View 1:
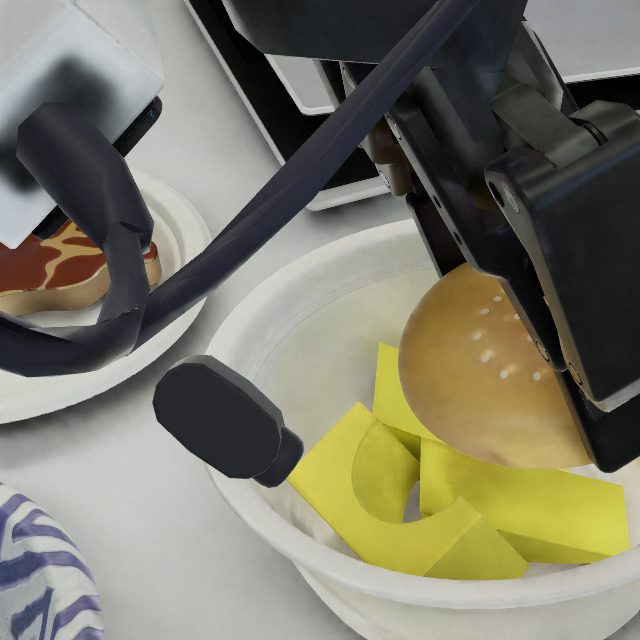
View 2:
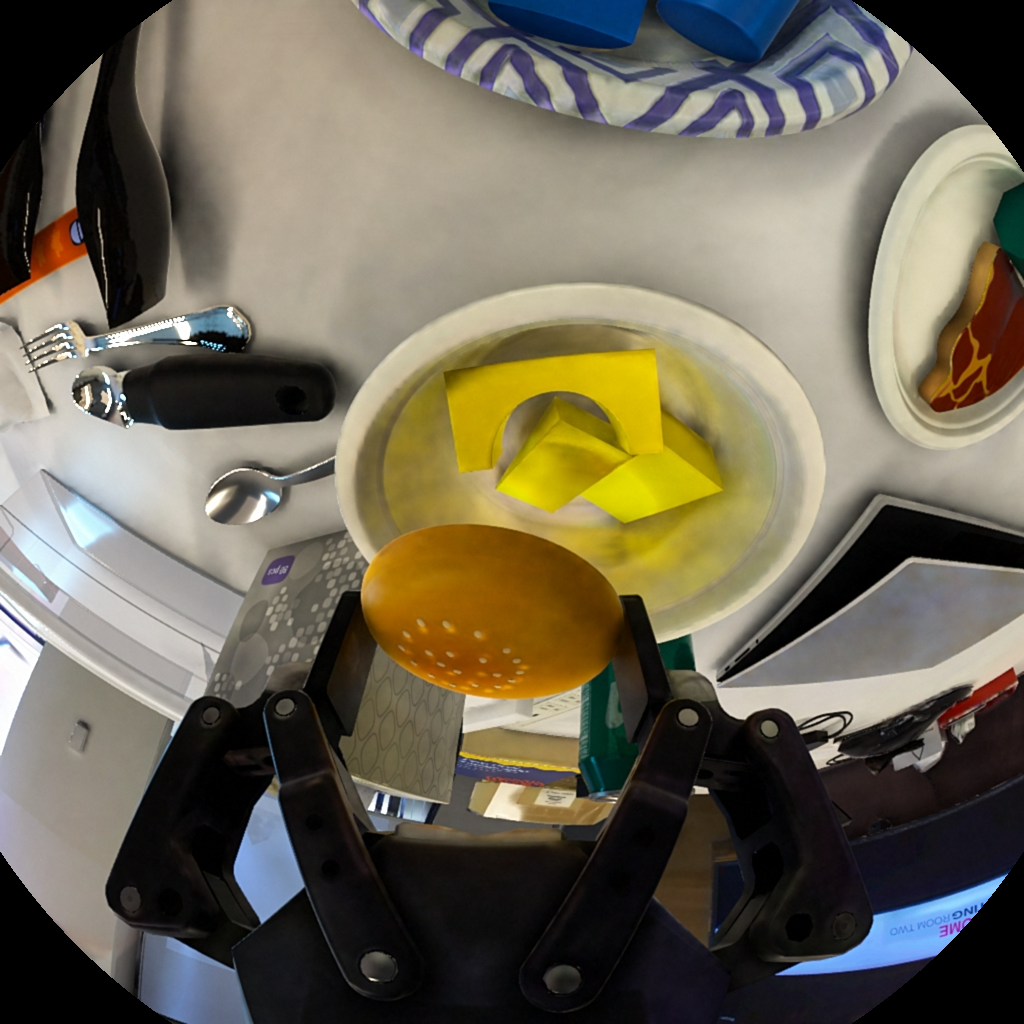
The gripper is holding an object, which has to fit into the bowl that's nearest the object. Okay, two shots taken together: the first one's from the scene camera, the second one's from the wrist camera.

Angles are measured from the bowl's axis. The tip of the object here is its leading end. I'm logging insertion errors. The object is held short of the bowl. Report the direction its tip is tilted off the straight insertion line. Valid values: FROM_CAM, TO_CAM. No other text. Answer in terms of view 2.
FROM_CAM

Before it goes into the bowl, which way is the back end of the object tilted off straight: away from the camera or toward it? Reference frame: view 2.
The back end is tilted 3° toward the camera.

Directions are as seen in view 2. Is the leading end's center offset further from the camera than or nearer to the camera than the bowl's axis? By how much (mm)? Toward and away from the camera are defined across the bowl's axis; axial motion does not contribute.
further, 7.6 mm

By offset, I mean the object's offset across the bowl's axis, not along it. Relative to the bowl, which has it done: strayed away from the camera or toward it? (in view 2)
away

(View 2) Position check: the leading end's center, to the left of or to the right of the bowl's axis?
left

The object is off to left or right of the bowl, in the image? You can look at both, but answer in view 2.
Left
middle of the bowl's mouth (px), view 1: [476, 382]
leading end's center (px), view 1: [548, 364]
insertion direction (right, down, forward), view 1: [0.07, 0.77, 0.63]
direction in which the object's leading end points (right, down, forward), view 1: [0.11, 0.75, 0.65]
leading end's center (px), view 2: [491, 613]
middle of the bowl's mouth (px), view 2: [582, 541]
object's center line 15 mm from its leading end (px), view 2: [484, 659]
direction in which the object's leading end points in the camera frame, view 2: [0.10, -0.69, 0.72]
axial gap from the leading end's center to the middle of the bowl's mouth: 22.9 mm
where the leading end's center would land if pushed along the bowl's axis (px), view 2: [500, 551]
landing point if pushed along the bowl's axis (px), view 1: [547, 430]
